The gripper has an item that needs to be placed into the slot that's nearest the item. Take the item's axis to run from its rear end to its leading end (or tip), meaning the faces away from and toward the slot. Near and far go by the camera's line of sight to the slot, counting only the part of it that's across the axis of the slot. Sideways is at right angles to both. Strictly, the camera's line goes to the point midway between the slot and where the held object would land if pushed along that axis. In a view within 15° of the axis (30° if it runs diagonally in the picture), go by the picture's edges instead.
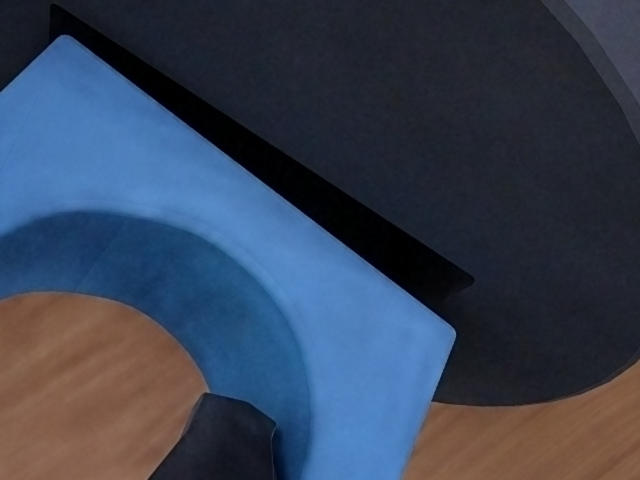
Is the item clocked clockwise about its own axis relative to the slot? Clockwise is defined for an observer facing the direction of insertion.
yes

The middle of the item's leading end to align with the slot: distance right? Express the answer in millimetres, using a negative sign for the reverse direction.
-1.7

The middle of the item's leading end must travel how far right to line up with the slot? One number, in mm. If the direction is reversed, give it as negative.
-1.7

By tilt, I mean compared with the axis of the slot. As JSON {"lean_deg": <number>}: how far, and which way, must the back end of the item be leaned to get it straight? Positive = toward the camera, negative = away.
{"lean_deg": -8}

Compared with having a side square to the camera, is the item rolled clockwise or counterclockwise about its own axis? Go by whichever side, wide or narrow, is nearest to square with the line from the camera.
clockwise
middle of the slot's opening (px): (239, 193)
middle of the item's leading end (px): (228, 231)
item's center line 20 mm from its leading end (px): (150, 342)
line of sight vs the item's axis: 57 deg
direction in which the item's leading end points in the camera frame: [0.41, -0.70, 0.59]
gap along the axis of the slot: 6.1 mm
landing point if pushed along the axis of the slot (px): (249, 199)
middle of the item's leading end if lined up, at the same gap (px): (218, 225)
